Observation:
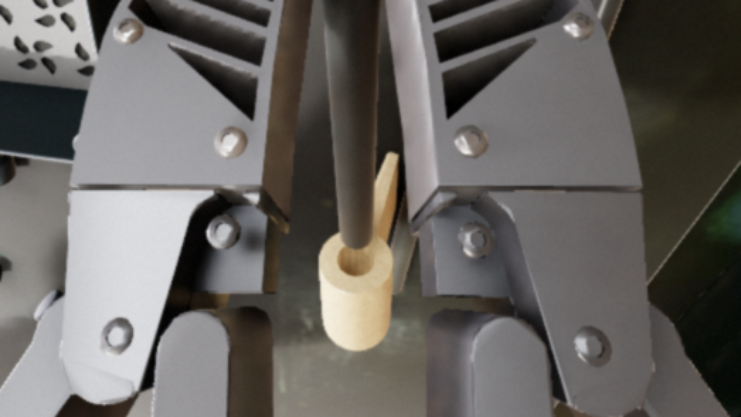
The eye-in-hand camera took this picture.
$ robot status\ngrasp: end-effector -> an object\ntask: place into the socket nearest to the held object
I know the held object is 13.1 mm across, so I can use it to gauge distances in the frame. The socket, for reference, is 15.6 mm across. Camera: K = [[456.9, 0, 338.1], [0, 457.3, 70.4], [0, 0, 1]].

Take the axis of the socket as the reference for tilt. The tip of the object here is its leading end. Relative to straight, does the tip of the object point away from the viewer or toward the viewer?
away
